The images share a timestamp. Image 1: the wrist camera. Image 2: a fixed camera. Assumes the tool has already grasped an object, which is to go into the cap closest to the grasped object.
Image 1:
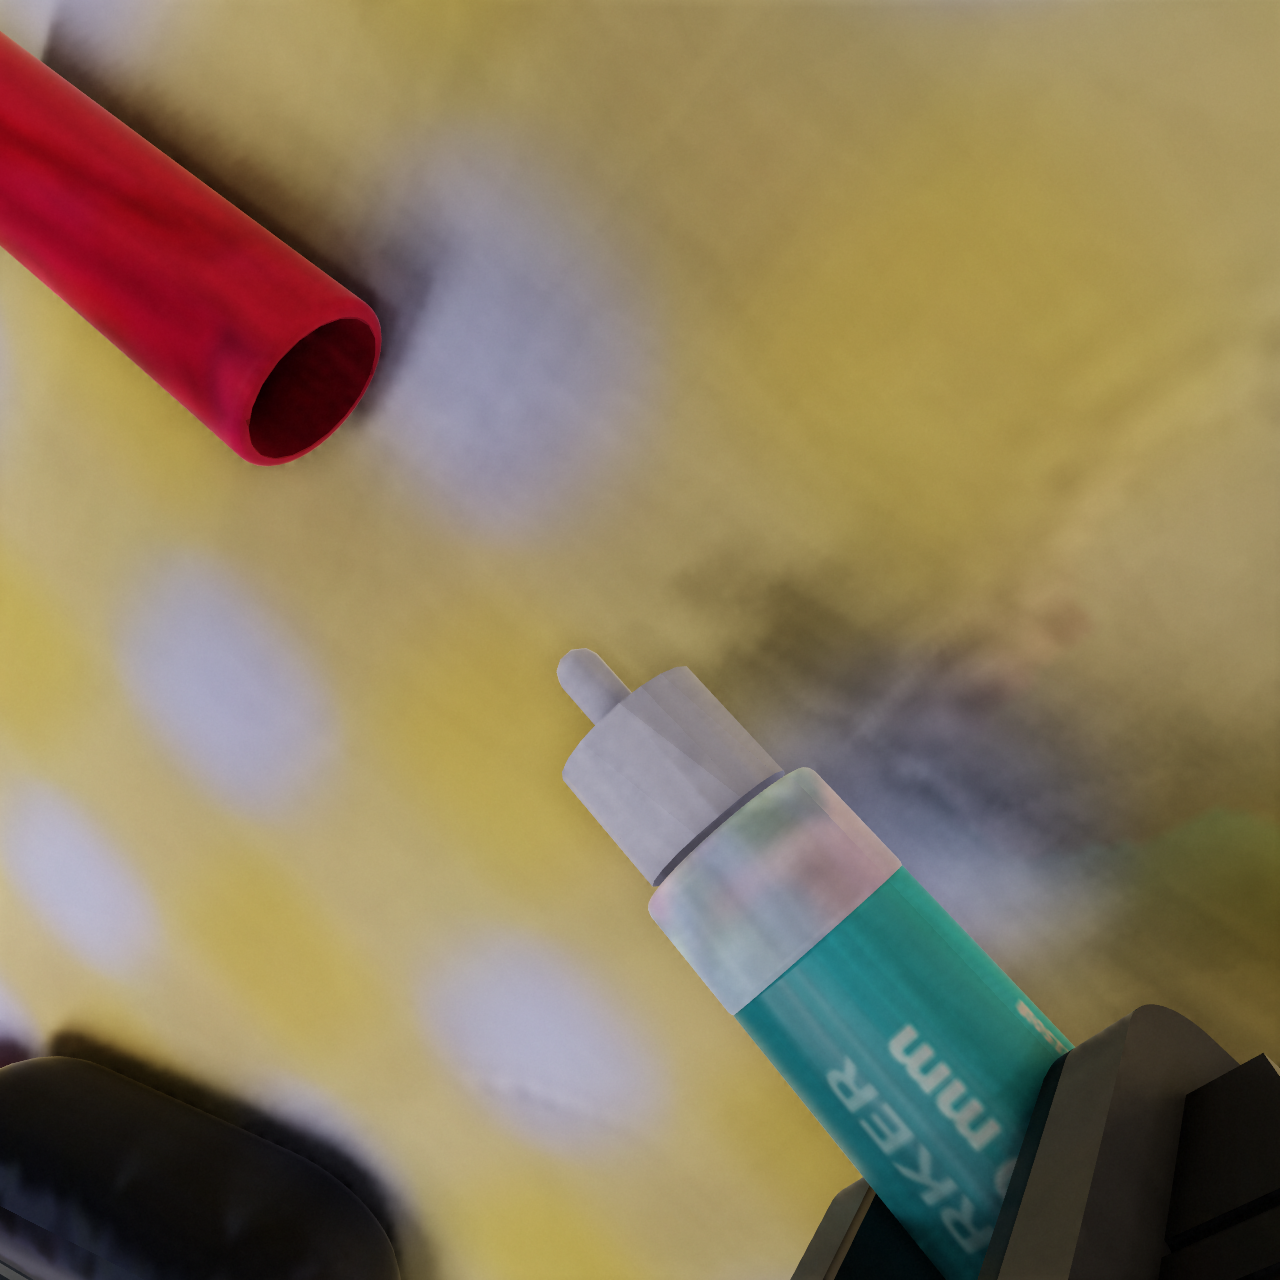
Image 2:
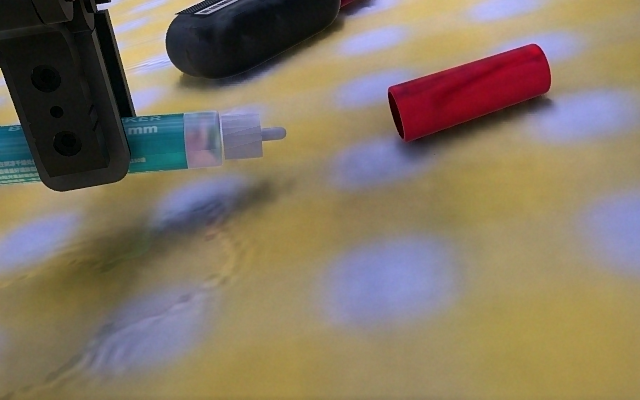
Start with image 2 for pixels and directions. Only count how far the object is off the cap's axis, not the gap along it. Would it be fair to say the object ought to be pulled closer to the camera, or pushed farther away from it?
pushed
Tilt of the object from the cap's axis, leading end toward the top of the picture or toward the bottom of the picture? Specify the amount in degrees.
Down, 13°
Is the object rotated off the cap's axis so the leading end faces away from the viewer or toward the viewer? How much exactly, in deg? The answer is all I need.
Away, 5°
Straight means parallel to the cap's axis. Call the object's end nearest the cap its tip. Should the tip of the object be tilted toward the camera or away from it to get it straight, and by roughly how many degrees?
Toward the camera, 5°
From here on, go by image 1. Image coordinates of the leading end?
[566, 655]
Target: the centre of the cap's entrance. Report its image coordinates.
[313, 389]
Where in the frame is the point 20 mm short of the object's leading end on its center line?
[744, 856]
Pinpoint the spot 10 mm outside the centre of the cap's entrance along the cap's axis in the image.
[405, 463]
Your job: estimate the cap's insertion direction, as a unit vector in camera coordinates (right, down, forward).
[-0.77, -0.62, 0.11]
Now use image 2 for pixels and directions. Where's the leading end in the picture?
[286, 132]
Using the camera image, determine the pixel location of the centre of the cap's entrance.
[396, 115]
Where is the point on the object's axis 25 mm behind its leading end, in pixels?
[195, 140]
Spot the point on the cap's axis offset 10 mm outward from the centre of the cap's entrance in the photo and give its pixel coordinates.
[362, 126]
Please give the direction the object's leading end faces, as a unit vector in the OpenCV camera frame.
[0.99, -0.09, 0.12]
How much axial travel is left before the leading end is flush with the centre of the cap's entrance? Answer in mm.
30.6 mm
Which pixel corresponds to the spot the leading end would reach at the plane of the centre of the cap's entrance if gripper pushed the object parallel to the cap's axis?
[391, 98]
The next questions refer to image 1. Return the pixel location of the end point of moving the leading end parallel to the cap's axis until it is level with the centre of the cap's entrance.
[268, 413]
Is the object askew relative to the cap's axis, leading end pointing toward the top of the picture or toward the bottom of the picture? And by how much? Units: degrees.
Up, 9°
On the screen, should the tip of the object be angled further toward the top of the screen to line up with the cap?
No
